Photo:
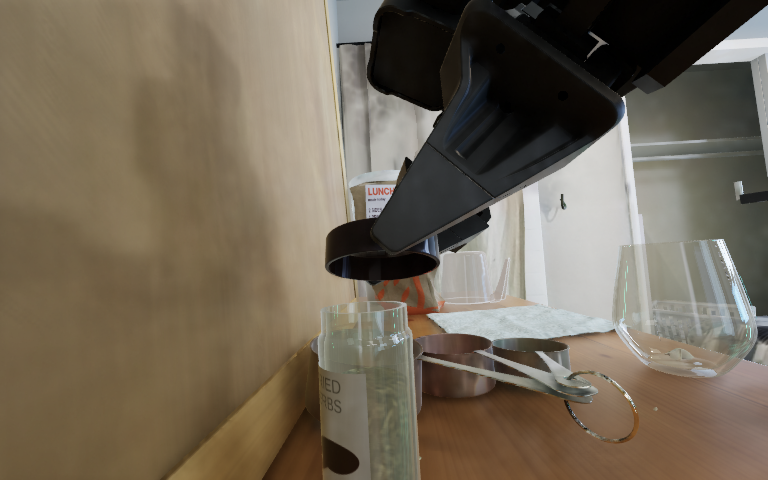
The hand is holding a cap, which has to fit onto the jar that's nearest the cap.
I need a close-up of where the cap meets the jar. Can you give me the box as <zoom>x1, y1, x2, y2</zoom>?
<zoom>260, 120, 530, 390</zoom>
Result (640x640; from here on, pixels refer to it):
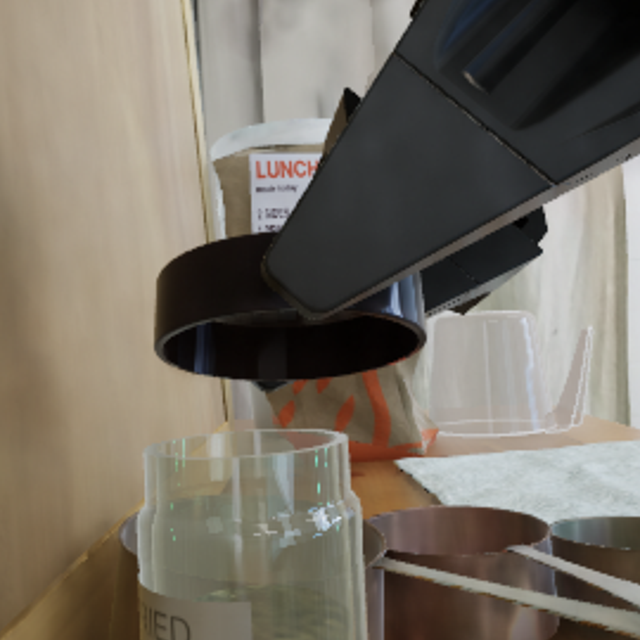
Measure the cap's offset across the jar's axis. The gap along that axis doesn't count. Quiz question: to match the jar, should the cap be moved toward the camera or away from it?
Away from it
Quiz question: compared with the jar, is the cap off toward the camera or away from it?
Toward it
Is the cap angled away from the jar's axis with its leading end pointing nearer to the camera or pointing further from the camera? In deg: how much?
Nearer, 16°
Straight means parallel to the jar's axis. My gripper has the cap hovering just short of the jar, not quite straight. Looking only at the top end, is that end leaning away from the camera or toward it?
Away from the camera.
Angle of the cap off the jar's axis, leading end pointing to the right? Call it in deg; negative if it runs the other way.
-1
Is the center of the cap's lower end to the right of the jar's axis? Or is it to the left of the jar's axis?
Right
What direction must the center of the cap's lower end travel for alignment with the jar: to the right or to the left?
Left
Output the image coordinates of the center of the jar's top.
[246, 442]
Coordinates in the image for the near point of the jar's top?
[243, 458]
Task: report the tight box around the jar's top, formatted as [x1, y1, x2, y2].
[143, 428, 348, 459]
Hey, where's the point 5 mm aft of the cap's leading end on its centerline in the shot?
[289, 321]
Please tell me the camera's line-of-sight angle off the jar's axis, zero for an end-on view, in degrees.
82°
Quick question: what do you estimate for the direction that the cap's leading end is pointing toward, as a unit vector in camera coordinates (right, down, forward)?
[0.04, 0.94, -0.35]
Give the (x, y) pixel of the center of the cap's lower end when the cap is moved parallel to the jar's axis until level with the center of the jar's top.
[296, 455]
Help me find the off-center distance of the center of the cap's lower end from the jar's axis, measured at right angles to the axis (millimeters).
21.4 mm
